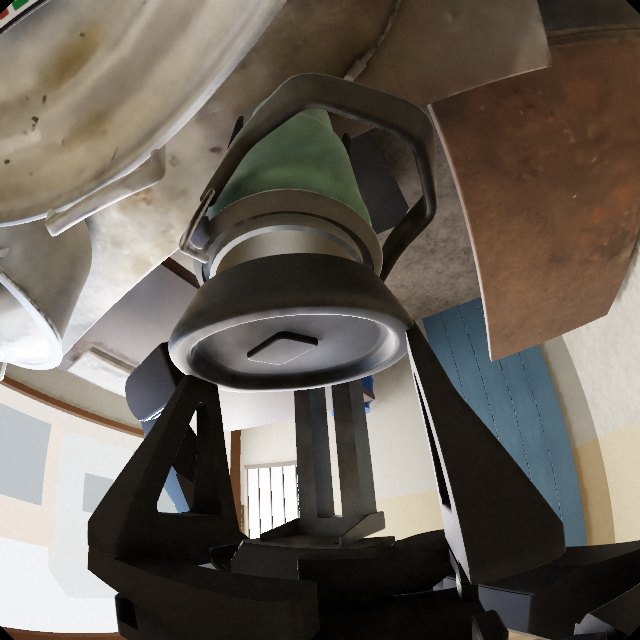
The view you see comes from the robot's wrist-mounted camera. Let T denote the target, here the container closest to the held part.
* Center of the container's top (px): [287, 287]
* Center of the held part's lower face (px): [287, 315]
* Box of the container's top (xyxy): [209, 226, 365, 329]
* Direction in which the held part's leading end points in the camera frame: [-0.11, -0.89, 0.43]
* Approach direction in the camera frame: [-0.07, -0.83, 0.55]
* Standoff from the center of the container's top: 20.0 mm
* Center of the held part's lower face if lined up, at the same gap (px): [288, 325]
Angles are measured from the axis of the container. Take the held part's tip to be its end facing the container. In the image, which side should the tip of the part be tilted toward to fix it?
Right
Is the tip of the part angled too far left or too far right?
Too far left
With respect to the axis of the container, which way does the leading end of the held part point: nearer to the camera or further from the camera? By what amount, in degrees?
Nearer, 7.5 deg
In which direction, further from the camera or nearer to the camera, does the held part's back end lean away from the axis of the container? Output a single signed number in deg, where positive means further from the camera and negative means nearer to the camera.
+7.5
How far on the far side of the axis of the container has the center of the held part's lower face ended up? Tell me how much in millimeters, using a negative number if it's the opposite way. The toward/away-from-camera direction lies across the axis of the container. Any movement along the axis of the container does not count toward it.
-7.0
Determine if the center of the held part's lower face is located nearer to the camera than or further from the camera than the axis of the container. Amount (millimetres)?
Nearer, 7.0 mm
